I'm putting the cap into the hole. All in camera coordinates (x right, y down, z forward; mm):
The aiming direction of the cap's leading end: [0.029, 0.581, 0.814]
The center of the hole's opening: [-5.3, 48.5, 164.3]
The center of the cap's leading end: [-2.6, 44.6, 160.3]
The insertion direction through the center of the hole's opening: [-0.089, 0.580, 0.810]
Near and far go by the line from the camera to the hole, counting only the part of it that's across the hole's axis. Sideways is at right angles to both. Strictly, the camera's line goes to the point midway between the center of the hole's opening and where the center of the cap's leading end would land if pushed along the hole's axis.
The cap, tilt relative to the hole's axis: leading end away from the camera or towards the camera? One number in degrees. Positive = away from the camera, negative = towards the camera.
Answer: 1.3
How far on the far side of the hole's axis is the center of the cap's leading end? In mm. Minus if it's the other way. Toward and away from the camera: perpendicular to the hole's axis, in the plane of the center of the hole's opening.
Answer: 1.2
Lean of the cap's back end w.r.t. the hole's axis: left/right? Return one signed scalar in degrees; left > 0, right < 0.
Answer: 6.6
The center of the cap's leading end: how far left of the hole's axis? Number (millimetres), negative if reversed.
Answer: -2.1
